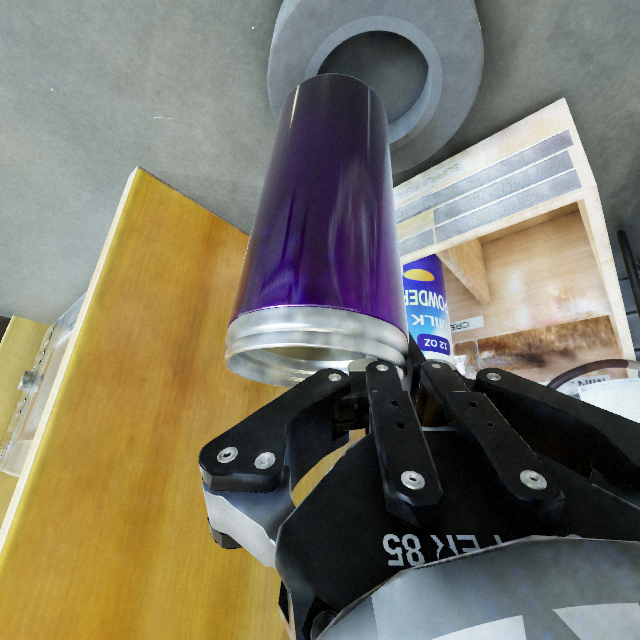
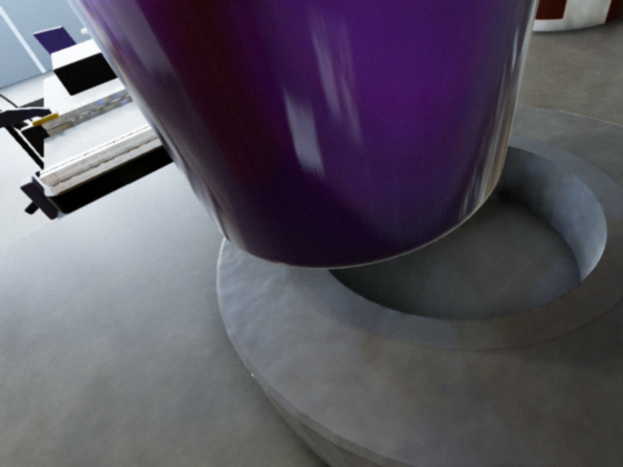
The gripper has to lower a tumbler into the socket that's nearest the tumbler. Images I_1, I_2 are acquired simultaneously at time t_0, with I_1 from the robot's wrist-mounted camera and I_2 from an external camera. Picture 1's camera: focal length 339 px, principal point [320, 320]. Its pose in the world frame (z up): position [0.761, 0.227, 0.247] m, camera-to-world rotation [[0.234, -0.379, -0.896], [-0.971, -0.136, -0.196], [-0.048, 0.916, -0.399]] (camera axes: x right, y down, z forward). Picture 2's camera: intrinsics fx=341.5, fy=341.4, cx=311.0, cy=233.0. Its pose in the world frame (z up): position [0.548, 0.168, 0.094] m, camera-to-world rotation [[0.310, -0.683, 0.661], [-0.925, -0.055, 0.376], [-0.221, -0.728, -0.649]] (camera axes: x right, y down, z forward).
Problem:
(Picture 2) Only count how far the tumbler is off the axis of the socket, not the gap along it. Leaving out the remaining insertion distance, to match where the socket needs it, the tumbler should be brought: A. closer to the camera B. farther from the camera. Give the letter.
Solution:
B

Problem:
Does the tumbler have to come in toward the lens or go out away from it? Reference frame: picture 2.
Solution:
out
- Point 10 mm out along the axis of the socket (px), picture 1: [370, 109]
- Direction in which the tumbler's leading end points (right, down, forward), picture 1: [0.07, -0.92, 0.38]
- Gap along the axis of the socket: 20 mm
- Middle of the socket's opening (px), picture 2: [439, 206]

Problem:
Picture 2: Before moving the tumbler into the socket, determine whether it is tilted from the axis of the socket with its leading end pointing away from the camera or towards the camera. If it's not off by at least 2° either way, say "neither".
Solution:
neither
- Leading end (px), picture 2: [346, 169]
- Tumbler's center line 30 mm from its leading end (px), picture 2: [318, 37]
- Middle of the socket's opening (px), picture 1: [370, 98]
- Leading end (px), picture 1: [332, 126]
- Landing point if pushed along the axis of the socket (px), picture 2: [356, 228]

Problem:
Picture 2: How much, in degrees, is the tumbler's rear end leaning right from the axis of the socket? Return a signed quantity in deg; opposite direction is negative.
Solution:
-1

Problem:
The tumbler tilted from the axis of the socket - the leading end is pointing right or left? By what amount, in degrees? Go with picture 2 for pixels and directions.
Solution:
Right, 1°
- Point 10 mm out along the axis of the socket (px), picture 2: [439, 176]
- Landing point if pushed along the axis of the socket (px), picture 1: [333, 106]
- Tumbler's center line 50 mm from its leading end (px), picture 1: [328, 187]
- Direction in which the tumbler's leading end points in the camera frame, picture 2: [0.24, 0.71, 0.66]

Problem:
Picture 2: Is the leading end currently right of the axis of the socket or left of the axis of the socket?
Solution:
Left

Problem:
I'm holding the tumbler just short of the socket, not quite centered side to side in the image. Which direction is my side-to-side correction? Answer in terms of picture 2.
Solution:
Rightward.

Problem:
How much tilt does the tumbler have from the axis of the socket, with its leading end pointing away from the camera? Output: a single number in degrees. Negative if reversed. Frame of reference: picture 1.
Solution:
-1
